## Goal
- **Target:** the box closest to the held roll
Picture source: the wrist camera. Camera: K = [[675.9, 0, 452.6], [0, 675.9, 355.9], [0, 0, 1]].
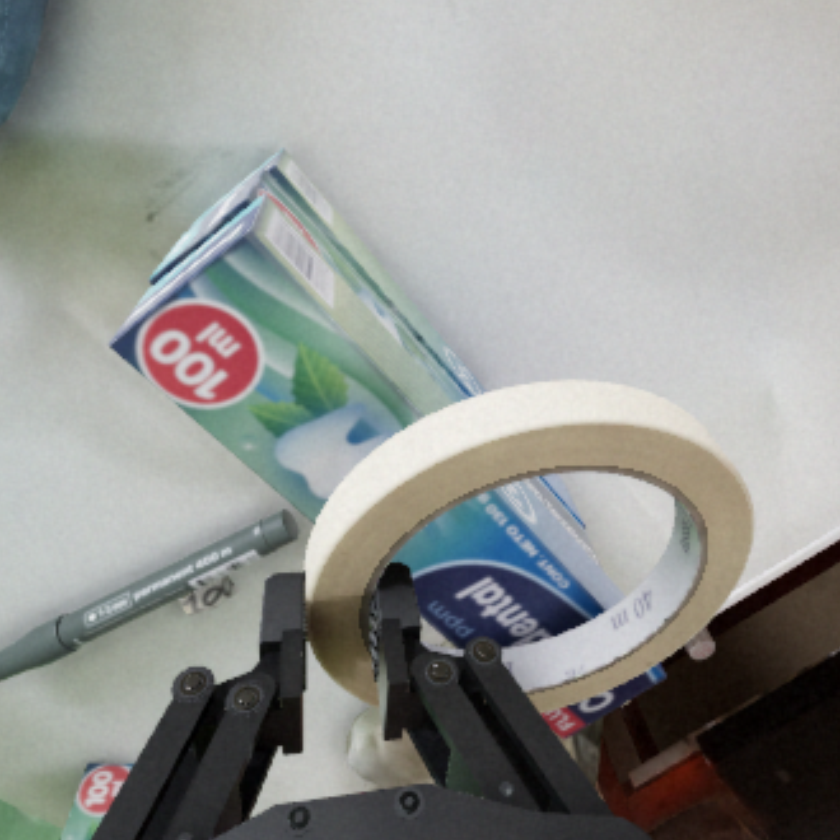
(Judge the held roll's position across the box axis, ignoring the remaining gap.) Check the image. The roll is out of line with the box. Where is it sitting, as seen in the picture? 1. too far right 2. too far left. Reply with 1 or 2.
1
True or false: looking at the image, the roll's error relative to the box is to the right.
True
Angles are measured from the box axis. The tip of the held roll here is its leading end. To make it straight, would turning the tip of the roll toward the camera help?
No
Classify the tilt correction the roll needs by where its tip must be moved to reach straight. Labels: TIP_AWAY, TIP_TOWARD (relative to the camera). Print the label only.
TIP_AWAY
